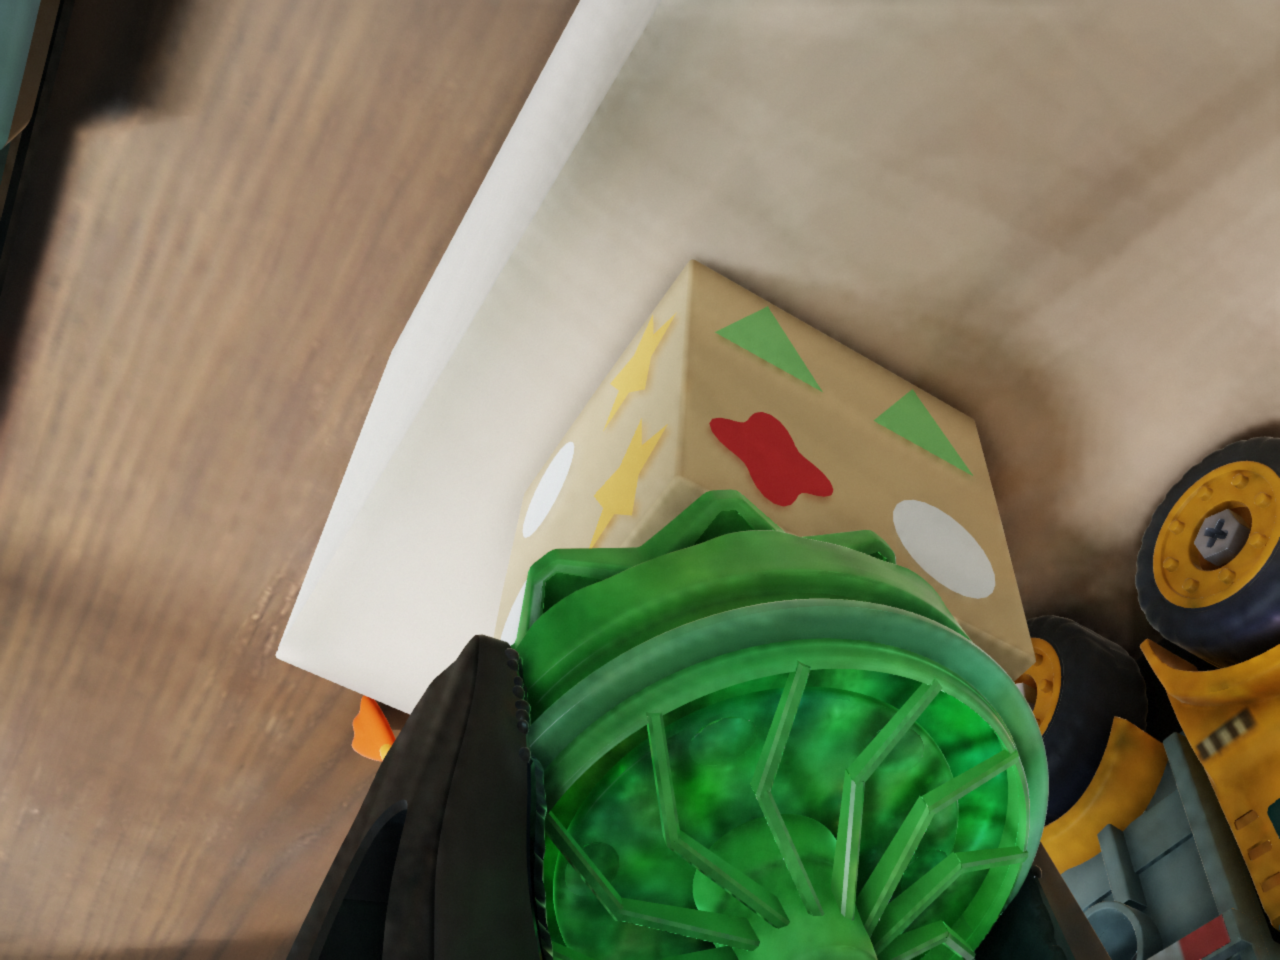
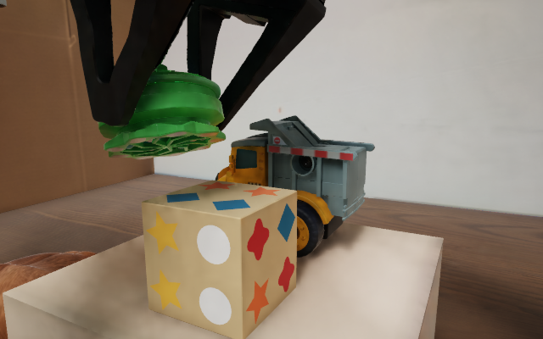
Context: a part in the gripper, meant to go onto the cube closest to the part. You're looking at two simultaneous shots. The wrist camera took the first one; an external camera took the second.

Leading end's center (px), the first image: [696, 713]
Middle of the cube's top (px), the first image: [743, 704]
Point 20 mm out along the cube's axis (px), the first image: [743, 843]
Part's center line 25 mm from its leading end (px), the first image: [780, 904]
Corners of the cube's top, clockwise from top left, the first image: [675, 477], [1043, 666], [794, 878], [468, 739]
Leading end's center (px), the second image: [167, 147]
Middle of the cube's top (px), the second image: [223, 194]
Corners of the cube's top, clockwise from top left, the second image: [139, 200], [211, 178], [298, 188], [240, 217]
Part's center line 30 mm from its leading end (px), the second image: [156, 78]
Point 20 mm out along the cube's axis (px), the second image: [222, 149]
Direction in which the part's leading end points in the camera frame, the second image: [0.18, 0.98, -0.10]
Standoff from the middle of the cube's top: 0.0218 m
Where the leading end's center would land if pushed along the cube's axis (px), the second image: [170, 198]
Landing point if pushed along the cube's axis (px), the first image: [701, 564]

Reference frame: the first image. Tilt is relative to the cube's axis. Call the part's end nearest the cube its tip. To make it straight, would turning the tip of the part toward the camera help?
Yes

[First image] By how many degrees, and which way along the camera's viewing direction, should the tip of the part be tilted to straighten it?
9.6° toward the camera

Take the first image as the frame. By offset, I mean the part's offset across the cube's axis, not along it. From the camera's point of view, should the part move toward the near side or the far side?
Toward the far side.

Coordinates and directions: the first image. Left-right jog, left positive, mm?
-5.0 mm

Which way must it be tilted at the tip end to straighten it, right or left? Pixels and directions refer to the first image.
right

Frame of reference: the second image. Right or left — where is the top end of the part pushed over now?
It is pushed over to the left.

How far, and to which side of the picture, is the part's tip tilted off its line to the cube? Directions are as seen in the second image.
7.0° to the right
